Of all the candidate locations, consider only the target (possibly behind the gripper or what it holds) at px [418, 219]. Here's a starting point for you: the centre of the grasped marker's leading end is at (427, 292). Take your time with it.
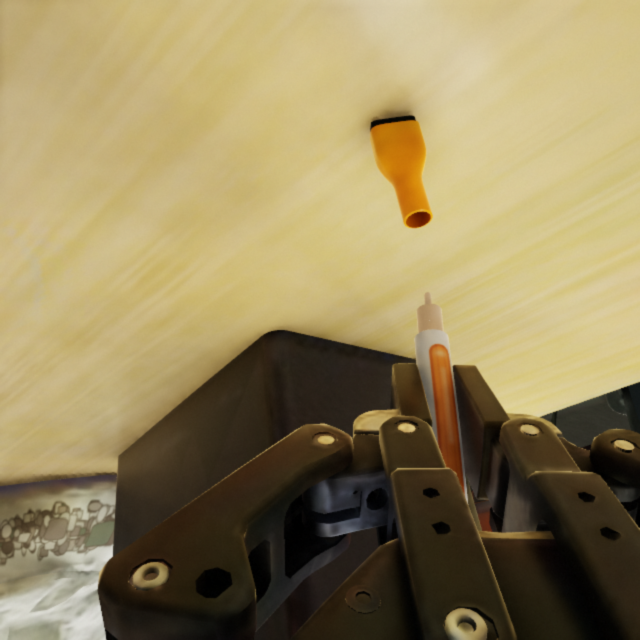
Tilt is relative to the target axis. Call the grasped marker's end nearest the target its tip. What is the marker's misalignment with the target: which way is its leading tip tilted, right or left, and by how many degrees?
Right, 7 degrees

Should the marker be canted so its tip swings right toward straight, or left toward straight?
Left

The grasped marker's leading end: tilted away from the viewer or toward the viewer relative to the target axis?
away

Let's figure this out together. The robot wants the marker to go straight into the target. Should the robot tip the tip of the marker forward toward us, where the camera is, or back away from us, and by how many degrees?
Forward toward us, 9 degrees.

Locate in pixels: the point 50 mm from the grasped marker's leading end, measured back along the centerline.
(440, 436)

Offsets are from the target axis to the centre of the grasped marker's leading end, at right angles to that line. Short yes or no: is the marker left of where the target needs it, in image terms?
Yes

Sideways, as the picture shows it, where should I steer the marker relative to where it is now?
Further right

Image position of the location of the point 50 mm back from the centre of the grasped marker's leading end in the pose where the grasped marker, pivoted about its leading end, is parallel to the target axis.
(466, 441)

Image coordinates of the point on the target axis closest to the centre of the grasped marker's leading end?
(437, 289)

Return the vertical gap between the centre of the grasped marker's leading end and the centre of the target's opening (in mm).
29.0 mm

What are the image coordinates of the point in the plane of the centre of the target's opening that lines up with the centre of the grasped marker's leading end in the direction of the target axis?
(408, 222)

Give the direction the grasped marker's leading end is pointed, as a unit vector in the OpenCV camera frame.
[0.04, -0.82, 0.57]
